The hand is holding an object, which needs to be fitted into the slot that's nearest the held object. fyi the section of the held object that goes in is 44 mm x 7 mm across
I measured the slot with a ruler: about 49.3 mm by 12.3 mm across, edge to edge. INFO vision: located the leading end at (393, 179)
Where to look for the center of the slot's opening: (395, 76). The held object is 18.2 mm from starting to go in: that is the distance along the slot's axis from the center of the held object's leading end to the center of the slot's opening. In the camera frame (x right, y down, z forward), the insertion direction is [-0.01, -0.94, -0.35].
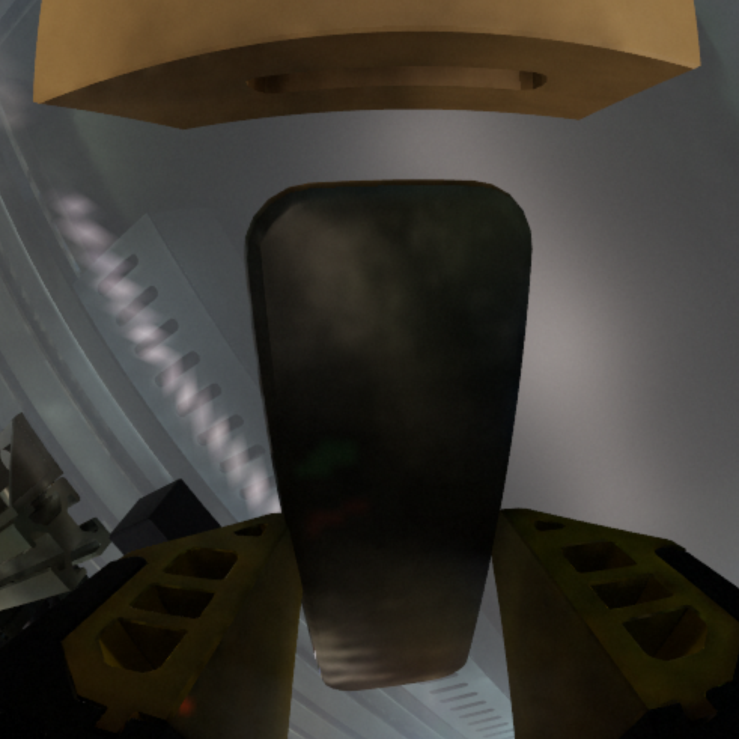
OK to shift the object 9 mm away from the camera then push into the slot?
No. Swing the object's rear end 4° towards the camera, pivoting on its leading end. Twist it 13° counterclockwise, as seen from its rear end. Then make that move, and push it straight in.
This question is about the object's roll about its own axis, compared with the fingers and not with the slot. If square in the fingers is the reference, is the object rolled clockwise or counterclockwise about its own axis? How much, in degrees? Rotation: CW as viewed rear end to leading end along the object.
9° clockwise
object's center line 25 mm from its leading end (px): (394, 340)
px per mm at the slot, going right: 6.2
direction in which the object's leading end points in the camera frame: [-0.02, -0.91, -0.41]
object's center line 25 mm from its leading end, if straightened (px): (393, 344)
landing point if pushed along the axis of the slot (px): (392, 60)
